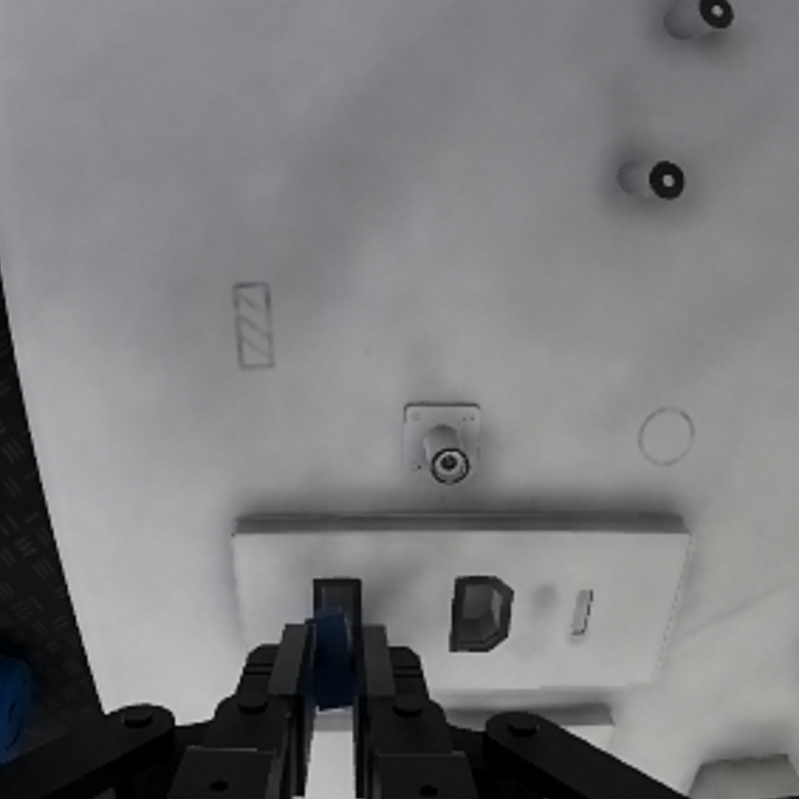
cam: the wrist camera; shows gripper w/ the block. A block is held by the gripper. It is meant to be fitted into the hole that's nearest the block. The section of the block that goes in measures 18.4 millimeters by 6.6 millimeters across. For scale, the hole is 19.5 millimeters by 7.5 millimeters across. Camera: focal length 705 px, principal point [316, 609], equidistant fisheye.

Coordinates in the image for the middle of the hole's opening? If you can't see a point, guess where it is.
[338, 618]
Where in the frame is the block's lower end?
[335, 641]
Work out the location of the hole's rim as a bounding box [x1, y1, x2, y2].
[322, 586, 352, 648]
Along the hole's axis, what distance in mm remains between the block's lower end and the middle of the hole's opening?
10 mm
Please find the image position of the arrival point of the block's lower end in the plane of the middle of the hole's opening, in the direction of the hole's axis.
[336, 618]
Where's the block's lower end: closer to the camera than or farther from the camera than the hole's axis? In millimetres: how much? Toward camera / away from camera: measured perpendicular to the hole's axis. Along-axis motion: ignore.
0 mm
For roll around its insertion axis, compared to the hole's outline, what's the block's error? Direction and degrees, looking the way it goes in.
Counterclockwise 11°
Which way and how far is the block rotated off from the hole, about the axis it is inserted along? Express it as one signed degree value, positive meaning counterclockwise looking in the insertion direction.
+11°
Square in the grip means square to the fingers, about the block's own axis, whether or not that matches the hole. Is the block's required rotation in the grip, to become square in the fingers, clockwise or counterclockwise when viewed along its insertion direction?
Clockwise
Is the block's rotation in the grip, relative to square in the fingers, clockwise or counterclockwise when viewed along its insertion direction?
Counterclockwise
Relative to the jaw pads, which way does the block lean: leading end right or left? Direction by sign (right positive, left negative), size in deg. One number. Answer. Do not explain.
0
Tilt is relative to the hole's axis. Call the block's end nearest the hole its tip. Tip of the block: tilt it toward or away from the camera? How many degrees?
Toward, 15°
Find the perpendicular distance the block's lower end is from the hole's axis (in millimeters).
0
